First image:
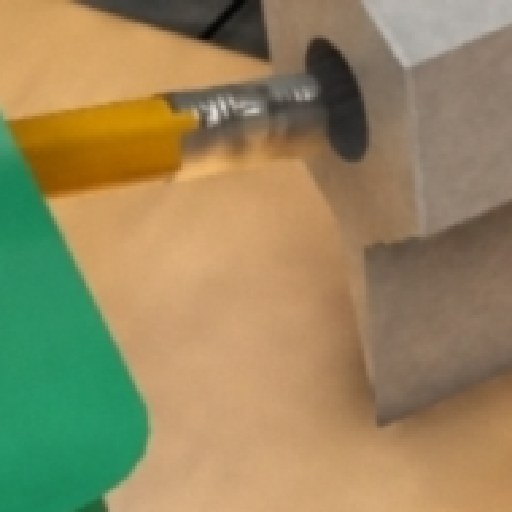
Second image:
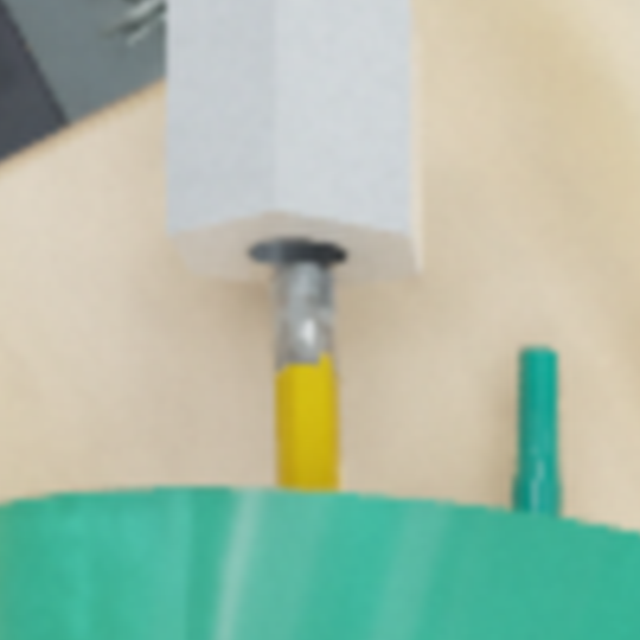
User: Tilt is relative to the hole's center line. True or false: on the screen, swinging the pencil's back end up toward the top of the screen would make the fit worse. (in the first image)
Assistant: True

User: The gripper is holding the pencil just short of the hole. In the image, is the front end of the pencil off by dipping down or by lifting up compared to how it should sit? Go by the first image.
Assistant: down

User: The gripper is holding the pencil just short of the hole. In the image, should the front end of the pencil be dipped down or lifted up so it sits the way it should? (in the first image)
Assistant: up

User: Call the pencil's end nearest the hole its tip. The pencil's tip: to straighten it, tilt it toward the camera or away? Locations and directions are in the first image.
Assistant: Toward, by 12°.

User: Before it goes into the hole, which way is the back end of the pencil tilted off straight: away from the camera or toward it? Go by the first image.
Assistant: The back end is tilted 12° toward the camera.
